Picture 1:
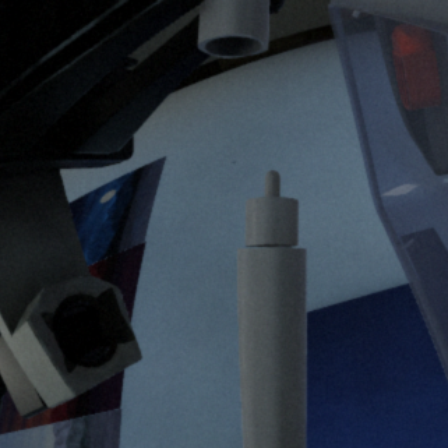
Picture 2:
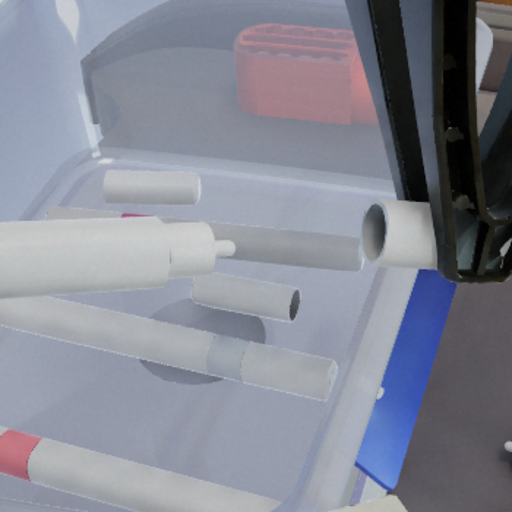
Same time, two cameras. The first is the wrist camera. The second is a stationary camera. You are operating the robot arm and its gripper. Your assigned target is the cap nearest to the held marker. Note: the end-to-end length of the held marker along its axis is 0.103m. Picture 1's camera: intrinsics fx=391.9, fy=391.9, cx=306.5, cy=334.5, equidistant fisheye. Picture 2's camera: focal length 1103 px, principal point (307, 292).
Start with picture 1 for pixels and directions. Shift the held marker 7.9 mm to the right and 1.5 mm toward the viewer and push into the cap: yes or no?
No. That move goes the wrong way. Swing the held marker's tail end 9.7° away from the viewer, pivoting on its leading end. Shift the held marker 7.9 mm to the left and 1.5 mm toward the viewer. Then guide it straight in.
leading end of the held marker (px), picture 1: (272, 170)
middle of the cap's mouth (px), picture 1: (233, 46)
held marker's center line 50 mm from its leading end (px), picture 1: (274, 416)
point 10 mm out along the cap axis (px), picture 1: (232, 92)
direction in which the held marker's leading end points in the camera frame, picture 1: [0.00, -0.98, -0.18]
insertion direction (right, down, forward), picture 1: [0.01, -0.94, -0.35]
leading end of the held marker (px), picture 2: (235, 247)
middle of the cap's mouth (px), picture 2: (373, 232)
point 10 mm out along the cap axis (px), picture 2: (325, 229)
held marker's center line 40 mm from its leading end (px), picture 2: (25, 259)
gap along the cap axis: 25.7 mm
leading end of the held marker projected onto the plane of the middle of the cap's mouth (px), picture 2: (358, 255)
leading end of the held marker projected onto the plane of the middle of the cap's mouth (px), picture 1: (273, 49)

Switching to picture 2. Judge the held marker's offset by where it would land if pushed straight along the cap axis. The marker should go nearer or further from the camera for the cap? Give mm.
Nearer, 6.6 mm.

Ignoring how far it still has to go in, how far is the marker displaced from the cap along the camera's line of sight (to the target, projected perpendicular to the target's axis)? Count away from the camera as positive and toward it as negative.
+6.6 mm

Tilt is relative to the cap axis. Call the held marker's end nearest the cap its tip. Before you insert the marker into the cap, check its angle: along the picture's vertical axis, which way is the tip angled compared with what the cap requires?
Up

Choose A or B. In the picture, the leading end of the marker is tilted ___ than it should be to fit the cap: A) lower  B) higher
B
